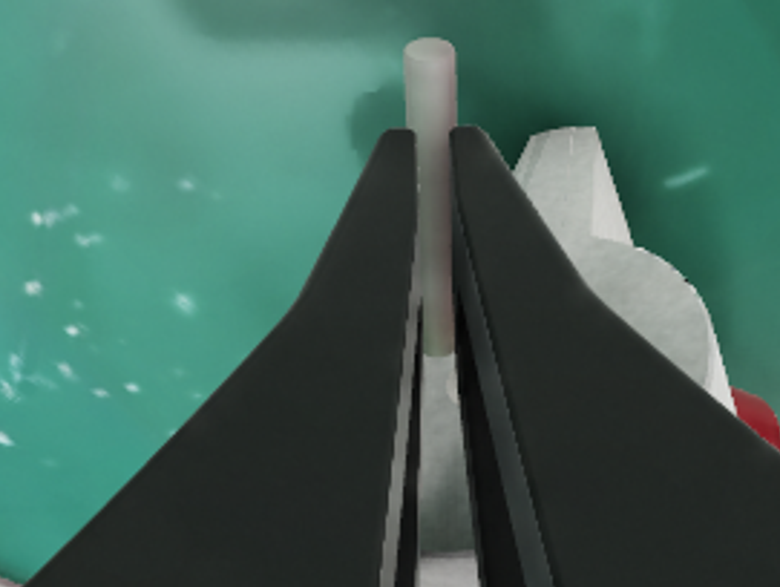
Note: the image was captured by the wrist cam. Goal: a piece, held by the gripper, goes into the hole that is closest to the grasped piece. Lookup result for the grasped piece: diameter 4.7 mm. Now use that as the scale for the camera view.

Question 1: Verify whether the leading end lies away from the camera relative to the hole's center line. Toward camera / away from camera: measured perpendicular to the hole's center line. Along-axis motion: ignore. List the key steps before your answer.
Leading end at (437, 344), hole at (492, 375)
Gap along the axis ≈ 8.7 mm
Pushed straight in, it lands at (462, 394)
Its miss has a component of 5.1 px toward the camera
Scale that way ≈ 5.99 px/mm
Offset = 5.1 / 5.99 = 0.9 mm
Answer: no
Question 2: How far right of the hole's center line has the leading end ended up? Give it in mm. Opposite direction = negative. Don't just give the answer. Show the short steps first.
Leading end at (437, 344), hole at (492, 375)
Gap along the axis ≈ 8.7 mm
Pushed straight in, it lands at (462, 394)
Its miss has a component of 35.5 px left
Scale that way ≈ 8.92 px/mm
Offset = 35.5 / 8.92 = 4.0 mm
Answer: -4.0
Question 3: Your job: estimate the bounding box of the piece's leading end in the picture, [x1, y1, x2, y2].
[415, 330, 460, 359]
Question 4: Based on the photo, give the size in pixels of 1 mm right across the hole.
8.9
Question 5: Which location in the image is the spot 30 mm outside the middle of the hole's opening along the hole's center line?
(405, 180)
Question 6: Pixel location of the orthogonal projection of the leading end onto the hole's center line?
(469, 325)
